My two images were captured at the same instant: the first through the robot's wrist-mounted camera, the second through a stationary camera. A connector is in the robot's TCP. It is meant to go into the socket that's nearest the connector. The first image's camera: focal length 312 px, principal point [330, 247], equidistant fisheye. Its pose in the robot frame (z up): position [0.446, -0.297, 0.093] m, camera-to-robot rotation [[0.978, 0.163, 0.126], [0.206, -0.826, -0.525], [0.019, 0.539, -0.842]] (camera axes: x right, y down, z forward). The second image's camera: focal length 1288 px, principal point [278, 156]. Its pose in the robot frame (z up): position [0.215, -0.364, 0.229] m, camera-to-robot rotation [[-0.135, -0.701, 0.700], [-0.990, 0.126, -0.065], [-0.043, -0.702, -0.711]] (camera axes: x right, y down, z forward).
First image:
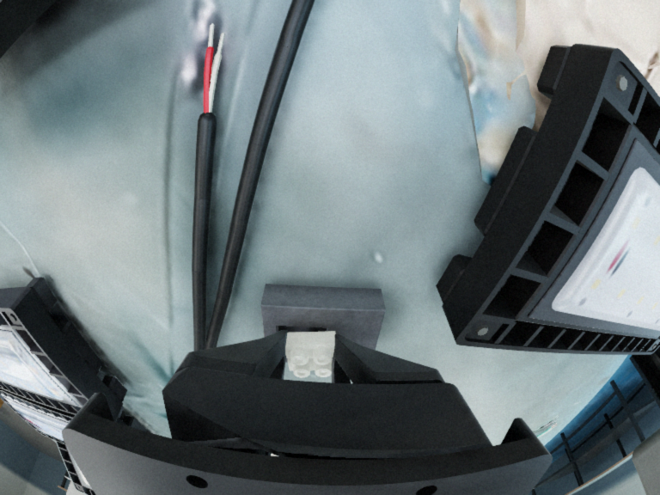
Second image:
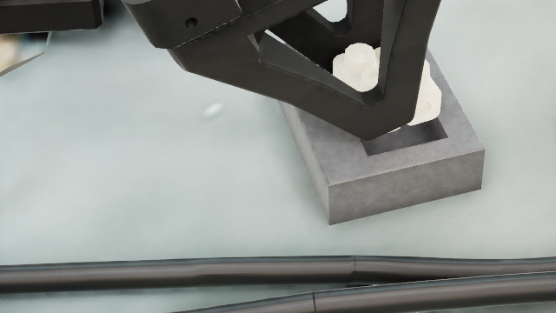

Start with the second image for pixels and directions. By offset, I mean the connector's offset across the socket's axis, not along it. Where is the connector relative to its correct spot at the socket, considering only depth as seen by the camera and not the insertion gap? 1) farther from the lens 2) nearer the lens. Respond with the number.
1

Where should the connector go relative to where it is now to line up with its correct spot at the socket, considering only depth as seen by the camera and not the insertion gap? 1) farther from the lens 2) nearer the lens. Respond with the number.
2

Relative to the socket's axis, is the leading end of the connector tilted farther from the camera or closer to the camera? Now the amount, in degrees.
0 deg

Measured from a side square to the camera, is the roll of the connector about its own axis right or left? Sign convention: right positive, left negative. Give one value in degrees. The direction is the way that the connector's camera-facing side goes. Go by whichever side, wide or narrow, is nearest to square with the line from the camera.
27

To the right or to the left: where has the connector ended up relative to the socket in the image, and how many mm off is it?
To the left, 2.1 mm

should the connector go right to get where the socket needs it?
yes

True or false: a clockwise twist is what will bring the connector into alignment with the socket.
True

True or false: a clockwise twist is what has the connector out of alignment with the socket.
False
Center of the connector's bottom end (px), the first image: [312, 343]
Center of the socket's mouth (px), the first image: [301, 341]
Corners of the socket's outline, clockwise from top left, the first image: [275, 325], [328, 328], [325, 356], [277, 353]
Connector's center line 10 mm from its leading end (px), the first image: [311, 359]
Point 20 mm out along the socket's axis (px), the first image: [299, 374]
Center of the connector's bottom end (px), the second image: [385, 100]
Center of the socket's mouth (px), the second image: [392, 115]
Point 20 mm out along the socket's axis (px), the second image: [394, 58]
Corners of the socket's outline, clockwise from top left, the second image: [338, 94], [415, 76], [448, 137], [367, 156]
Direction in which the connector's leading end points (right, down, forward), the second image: [0.03, 0.70, 0.71]
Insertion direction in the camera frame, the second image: [0.04, 0.70, 0.71]
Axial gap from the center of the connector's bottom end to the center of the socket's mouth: 1.0 mm
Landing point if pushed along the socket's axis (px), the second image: [385, 102]
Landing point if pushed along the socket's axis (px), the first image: [312, 341]

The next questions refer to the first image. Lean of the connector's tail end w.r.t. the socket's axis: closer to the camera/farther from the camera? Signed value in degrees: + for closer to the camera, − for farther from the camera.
-1
